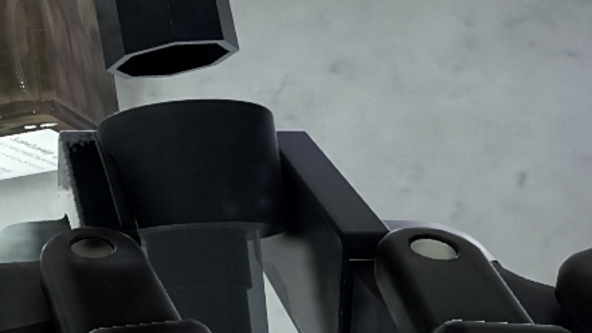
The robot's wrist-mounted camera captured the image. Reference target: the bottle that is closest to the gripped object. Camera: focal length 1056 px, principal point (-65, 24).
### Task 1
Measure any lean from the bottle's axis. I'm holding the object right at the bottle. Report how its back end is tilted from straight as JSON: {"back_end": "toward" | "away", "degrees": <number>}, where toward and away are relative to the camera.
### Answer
{"back_end": "toward", "degrees": 2.4}
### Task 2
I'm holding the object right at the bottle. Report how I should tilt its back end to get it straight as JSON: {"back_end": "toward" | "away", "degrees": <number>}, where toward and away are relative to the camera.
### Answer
{"back_end": "away", "degrees": 2.4}
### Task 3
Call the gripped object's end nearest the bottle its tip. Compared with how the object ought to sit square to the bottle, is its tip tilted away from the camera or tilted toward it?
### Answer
Away from the camera
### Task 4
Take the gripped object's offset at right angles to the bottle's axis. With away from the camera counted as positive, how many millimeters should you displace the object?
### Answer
4.6 mm
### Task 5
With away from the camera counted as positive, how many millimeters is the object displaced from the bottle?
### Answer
-4.6 mm
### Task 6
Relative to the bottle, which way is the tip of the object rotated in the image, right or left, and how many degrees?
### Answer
Right, 4.6 degrees
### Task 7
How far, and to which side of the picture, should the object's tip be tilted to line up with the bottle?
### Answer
4.6° to the left
